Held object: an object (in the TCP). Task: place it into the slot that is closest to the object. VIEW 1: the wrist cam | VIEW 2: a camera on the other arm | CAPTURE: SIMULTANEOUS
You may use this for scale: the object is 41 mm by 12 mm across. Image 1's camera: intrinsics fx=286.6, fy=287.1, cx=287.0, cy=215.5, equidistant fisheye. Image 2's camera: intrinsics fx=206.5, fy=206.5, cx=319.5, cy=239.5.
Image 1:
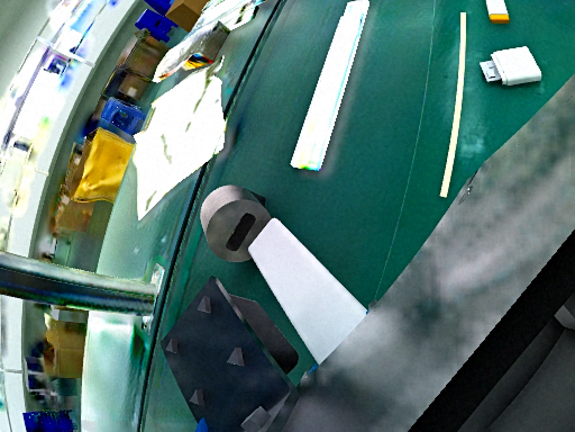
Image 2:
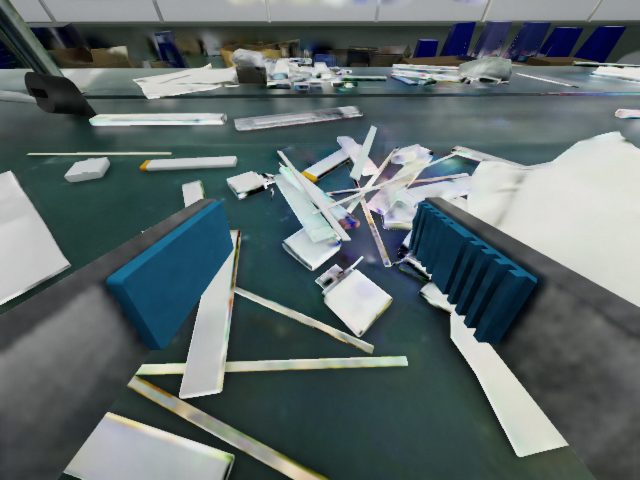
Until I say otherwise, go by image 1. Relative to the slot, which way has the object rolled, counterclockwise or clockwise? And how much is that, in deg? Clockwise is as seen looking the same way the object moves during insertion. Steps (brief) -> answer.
Across its leading end, its midline runs from (251, 253) to (278, 219)
Matched to the slot, that would run from (253, 254) to (275, 218)
So it's rolled about 8° clockwise
Final answer: clockwise, 8 degrees
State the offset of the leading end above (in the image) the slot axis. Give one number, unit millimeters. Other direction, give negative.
5.5
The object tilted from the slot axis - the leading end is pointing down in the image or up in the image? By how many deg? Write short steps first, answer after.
Leading end at (264, 236)
50 mm back along its center line: (284, 262)
If it were straight, that would be at (284, 263)
The difference has a component of 1.5 px up in the image
At about 1.04 px/mm, that's 1.5 / 1.04 = 1.4 mm
Its tail end leans asin(1.4 / 50) = 2° that way, so its leading end points down in the image
Final answer: down, 2 degrees
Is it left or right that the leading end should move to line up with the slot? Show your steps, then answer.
Leading end at (264, 236), slot at (240, 232)
Gap along the axis ≈ 27.0 mm
Pushed straight in, it lands at (256, 225)
Its miss has a component of 16.1 px right
Scale that way ≈ 0.95 px/mm
Offset = 16.1 / 0.95 = 16.9 mm
Final answer: left
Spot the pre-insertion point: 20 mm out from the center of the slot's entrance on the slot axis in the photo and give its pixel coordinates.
(245, 241)
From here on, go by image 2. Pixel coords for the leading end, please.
(28, 98)
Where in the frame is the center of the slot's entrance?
(39, 93)
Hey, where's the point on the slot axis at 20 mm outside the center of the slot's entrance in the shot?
(25, 91)
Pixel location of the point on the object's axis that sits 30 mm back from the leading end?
(4, 95)
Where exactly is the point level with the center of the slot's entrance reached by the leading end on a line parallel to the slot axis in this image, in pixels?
(47, 100)
